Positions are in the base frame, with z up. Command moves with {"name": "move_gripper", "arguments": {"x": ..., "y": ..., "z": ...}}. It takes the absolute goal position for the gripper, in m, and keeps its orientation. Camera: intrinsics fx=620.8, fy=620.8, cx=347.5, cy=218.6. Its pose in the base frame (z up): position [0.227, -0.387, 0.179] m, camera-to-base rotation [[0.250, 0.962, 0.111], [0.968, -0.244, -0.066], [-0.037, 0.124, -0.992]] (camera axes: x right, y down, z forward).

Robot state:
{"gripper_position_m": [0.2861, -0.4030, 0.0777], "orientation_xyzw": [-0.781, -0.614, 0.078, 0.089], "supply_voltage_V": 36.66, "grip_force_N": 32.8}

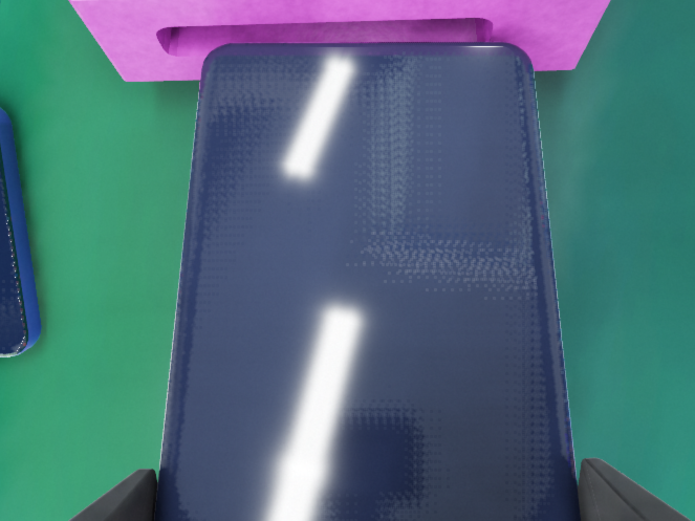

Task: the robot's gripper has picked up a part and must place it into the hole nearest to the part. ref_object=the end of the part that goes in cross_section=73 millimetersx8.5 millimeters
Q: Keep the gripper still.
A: {"name": "move_gripper", "arguments": {"x": 0.2861, "y": -0.4030, "z": 0.0777}}

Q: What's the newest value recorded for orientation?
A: [-0.781, -0.614, 0.078, 0.089]
